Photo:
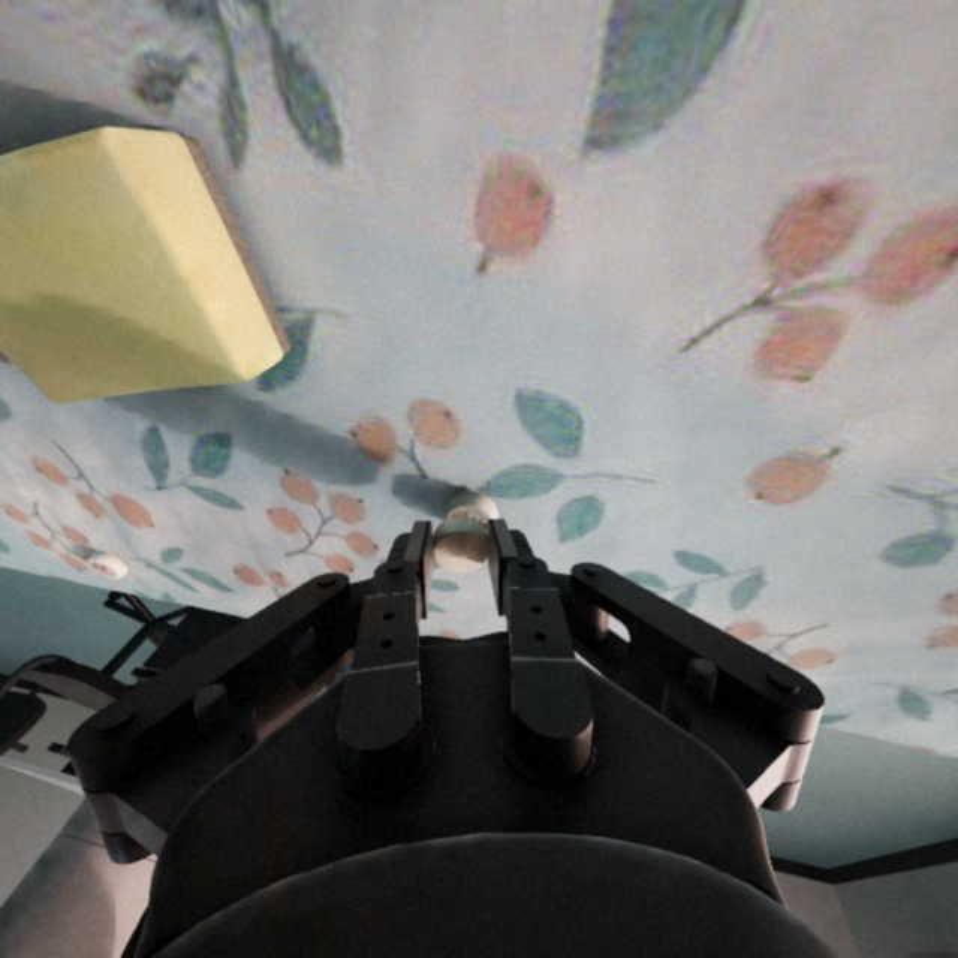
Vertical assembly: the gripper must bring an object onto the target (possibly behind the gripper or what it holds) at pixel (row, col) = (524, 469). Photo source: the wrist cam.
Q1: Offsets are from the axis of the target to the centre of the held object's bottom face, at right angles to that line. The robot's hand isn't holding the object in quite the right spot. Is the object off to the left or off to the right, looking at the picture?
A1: It's off to the left.
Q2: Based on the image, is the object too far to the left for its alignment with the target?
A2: Yes
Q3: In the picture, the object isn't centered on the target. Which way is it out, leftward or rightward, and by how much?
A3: Leftward, 2.1 mm
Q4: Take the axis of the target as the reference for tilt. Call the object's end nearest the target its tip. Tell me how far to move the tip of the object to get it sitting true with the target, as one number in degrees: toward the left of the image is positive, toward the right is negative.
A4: -12°
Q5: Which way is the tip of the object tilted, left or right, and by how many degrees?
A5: Left, 12 degrees
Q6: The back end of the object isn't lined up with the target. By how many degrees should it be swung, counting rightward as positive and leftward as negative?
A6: -12°
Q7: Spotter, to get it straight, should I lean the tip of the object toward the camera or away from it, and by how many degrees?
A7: Toward the camera, 11°
